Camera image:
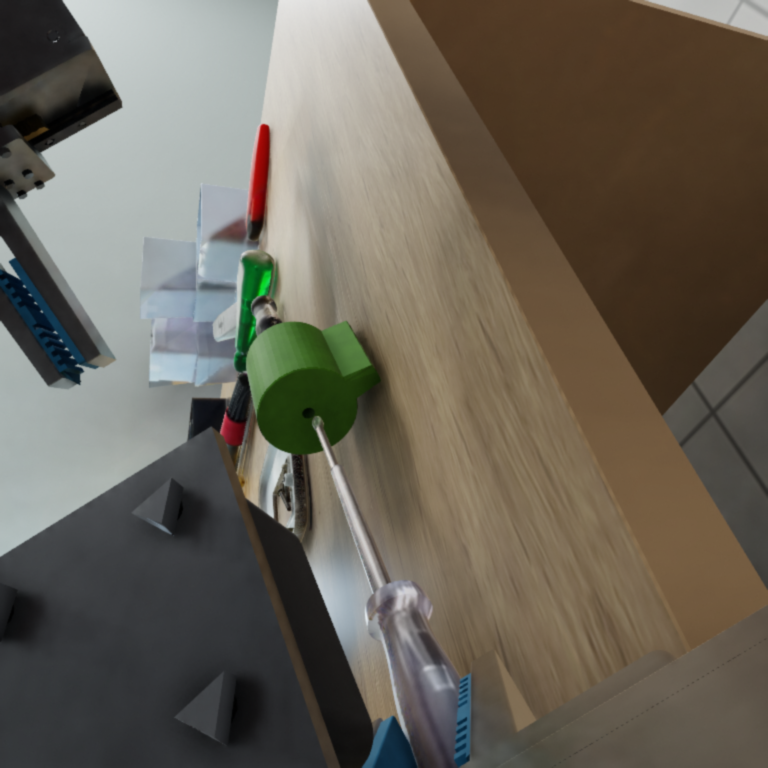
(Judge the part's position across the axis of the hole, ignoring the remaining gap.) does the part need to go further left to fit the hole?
yes

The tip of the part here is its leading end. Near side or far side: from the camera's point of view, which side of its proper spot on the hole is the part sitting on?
Near side

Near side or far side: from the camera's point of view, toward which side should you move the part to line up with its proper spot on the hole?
Far side

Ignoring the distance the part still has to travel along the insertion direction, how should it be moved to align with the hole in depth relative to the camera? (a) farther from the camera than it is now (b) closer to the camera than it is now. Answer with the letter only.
a
